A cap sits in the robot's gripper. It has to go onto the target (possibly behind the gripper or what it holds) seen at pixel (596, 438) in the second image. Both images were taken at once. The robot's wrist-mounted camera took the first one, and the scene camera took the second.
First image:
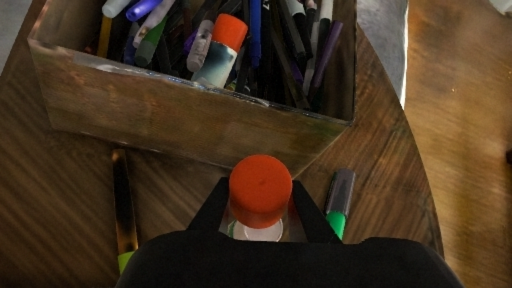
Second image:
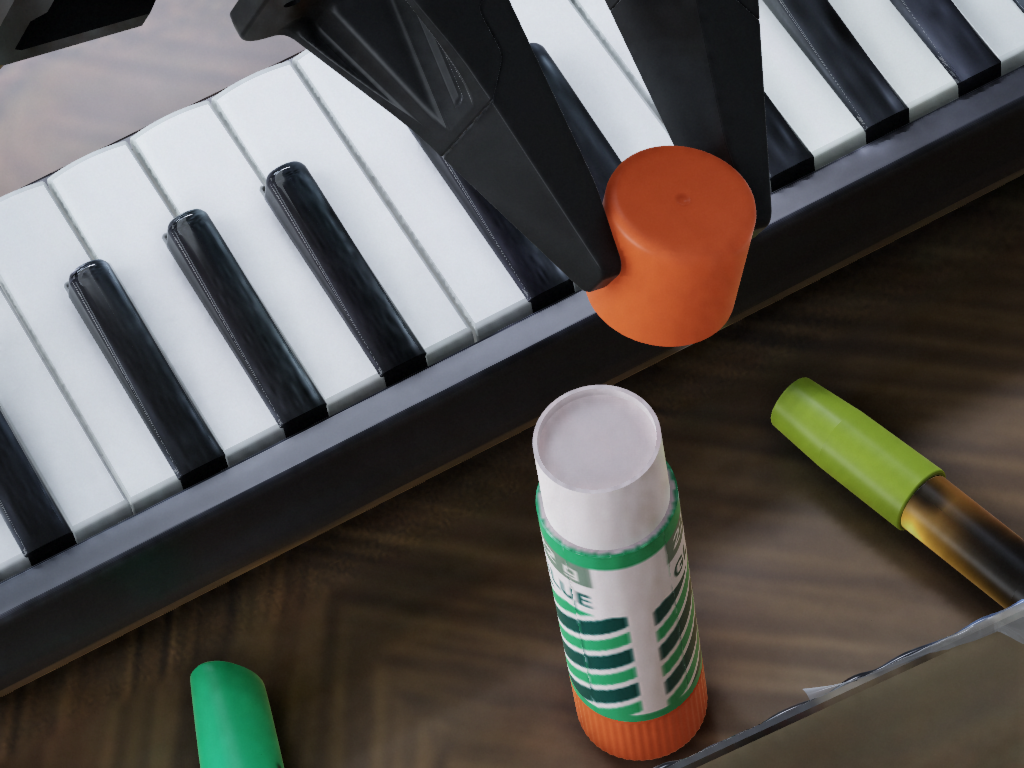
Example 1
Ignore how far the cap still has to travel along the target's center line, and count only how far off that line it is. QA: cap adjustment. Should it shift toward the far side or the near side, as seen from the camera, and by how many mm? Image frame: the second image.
Near side, 3.8 mm
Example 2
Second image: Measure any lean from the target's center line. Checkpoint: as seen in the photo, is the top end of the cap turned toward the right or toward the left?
right
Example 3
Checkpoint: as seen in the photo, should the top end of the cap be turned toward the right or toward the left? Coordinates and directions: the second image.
left
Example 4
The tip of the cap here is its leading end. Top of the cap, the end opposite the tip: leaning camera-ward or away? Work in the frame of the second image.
Away
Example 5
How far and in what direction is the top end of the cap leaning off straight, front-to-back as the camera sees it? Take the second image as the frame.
4° away from the camera
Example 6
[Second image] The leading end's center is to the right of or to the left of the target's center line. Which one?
Right
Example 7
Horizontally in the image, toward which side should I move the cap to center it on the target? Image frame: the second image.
The left.
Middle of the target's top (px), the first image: [263, 226]
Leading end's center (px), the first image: [258, 200]
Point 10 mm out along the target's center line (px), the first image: [269, 221]
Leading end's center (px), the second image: [659, 288]
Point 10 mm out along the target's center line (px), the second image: [591, 407]
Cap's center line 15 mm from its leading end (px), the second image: [674, 231]
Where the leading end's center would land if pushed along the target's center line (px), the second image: [676, 408]
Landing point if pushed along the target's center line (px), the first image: [236, 219]
